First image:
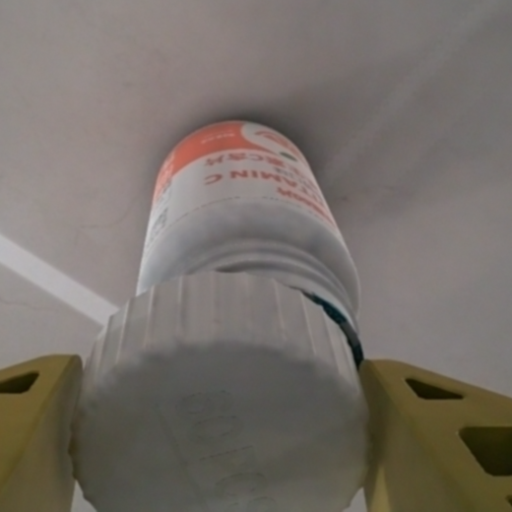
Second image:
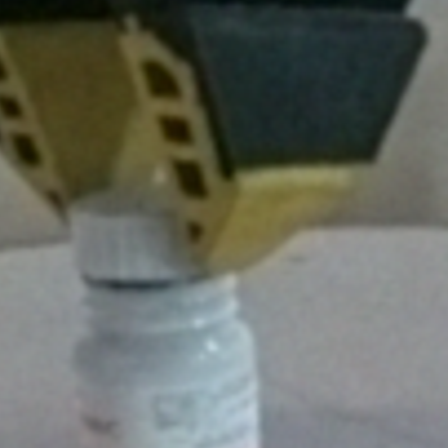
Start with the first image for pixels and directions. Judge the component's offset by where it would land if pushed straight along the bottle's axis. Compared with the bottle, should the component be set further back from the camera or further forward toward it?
Further back
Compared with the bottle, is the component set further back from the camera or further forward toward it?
Further forward
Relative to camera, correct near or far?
Far
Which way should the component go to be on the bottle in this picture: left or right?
right
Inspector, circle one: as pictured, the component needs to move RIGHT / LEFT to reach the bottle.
Right
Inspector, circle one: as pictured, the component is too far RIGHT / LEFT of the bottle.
Left
